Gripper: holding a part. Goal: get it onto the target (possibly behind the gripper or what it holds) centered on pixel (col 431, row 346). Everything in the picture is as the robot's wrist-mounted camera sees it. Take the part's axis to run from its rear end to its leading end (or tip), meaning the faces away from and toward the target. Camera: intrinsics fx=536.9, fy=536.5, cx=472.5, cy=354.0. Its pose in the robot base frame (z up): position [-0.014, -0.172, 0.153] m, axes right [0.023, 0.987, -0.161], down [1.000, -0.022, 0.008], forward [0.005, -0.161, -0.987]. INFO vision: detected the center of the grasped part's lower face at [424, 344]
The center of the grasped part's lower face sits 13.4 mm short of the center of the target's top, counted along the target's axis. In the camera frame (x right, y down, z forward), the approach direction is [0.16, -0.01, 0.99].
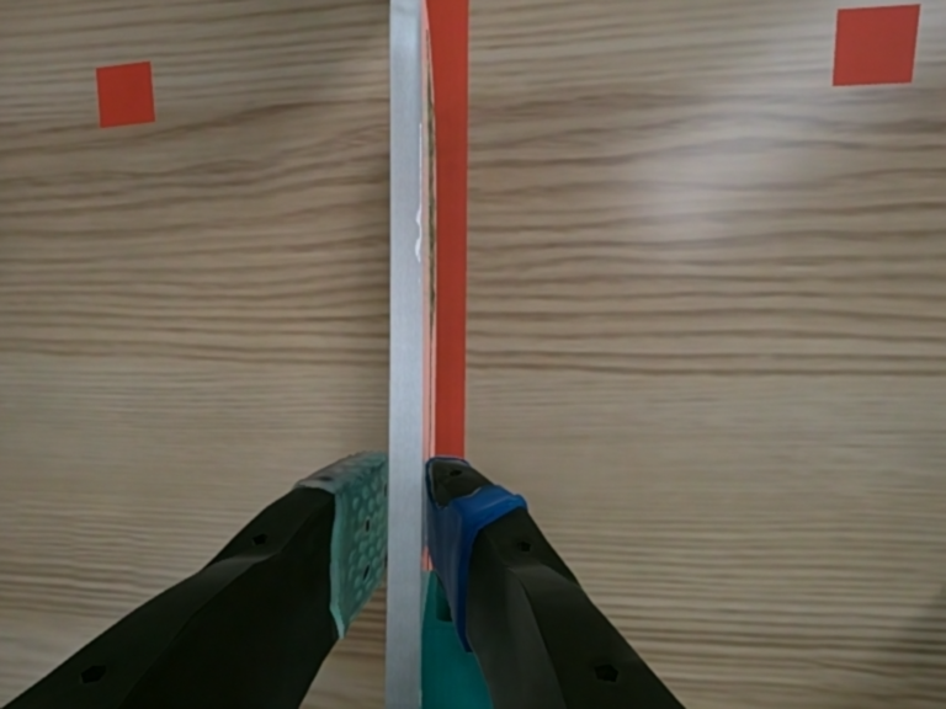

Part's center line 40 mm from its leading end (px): [412, 330]
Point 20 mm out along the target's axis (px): [413, 345]
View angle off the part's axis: 5 degrees
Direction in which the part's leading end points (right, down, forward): [-0.03, 0.05, 1.00]
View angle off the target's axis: 14 degrees
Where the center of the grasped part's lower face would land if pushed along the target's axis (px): [435, 345]

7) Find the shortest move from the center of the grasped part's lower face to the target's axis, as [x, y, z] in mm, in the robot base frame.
[0.2, -1.1, 0.0]

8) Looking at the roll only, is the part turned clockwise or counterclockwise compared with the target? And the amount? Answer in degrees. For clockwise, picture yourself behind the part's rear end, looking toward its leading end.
Counterclockwise, 1 degree

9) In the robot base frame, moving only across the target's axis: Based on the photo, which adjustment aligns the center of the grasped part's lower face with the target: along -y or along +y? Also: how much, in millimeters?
-y, 1.1 mm

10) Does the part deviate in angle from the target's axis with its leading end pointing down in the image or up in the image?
Down

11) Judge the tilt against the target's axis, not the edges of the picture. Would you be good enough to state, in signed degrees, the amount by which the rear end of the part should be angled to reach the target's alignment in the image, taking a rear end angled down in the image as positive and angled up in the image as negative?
+3°

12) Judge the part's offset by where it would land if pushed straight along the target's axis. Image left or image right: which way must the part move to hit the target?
Image left

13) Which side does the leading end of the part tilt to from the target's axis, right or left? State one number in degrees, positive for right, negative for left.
-11

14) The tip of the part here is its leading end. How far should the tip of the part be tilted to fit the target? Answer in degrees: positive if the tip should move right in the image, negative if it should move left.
+11°

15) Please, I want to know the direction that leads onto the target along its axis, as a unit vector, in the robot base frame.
[0.00, 0.00, -1.00]

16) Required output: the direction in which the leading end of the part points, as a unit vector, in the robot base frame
[0.05, -0.20, -0.98]
